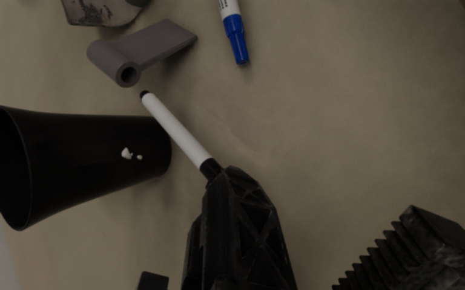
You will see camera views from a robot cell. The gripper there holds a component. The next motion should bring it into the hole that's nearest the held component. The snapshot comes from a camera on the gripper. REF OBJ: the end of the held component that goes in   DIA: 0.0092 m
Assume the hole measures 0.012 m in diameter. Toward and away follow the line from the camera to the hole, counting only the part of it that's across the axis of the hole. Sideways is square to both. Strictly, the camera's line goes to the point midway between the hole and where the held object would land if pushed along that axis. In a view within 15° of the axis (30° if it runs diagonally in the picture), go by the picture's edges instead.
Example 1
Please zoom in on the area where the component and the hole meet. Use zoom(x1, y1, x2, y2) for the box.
zoom(90, 30, 210, 150)
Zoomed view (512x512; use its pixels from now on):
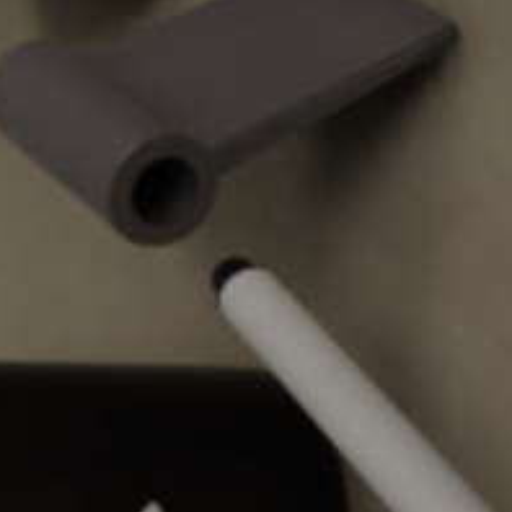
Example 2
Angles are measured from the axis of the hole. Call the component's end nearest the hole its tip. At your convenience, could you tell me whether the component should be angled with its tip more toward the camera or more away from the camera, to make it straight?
Toward
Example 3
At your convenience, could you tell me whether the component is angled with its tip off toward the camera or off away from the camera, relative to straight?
Away
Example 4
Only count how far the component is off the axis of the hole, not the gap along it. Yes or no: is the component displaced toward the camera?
Yes
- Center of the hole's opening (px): (165, 191)
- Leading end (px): (232, 277)
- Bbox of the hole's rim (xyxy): [131, 157, 197, 225]
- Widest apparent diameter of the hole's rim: 73 px
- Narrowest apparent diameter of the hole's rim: 61 px
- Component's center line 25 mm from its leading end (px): (312, 367)
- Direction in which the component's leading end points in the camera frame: [-0.60, -0.59, 0.54]
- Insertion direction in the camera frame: [-0.71, -0.54, 0.45]
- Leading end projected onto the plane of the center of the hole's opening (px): (125, 191)
